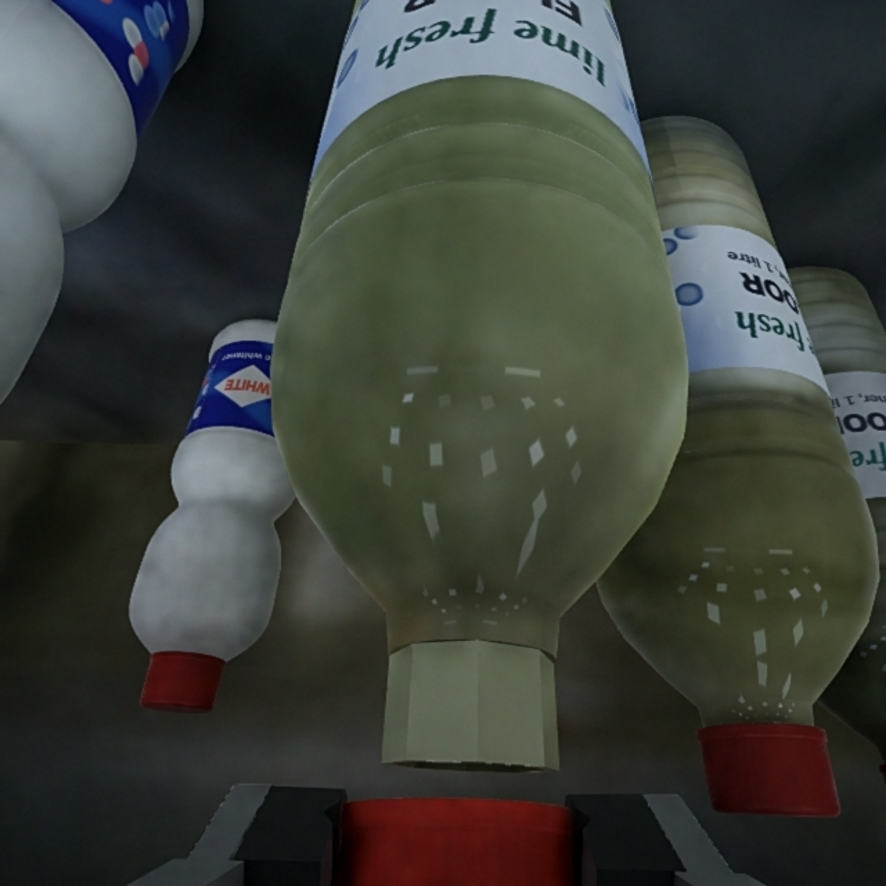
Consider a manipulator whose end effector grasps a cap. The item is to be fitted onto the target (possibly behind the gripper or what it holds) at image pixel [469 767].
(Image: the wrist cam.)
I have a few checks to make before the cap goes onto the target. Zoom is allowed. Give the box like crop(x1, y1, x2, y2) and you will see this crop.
crop(290, 476, 700, 886)
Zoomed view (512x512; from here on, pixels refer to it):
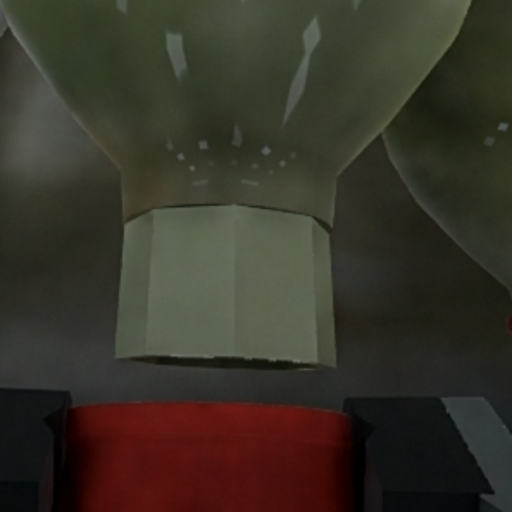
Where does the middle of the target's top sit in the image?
(224, 364)
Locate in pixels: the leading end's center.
(207, 414)
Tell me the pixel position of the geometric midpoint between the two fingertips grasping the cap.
(205, 448)
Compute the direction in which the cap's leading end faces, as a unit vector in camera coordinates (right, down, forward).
[0.02, -0.82, 0.58]
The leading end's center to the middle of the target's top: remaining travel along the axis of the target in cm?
0.50 cm
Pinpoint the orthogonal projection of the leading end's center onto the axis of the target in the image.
(223, 415)
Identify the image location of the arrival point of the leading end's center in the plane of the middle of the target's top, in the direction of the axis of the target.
(208, 362)
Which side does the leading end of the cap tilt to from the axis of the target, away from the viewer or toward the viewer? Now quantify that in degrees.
Away, 4°
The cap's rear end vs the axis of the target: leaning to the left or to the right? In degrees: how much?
Right, 1°
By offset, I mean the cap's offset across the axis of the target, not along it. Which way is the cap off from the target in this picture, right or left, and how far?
Left, 1.8 mm
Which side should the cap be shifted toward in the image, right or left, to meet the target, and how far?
Right, 1.8 mm
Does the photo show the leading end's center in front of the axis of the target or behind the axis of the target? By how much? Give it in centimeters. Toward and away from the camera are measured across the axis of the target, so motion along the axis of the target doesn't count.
Unclear from this view: somewhere between 0.50 cm in front and 0.90 cm behind. I'd look again from closer, or from another side.
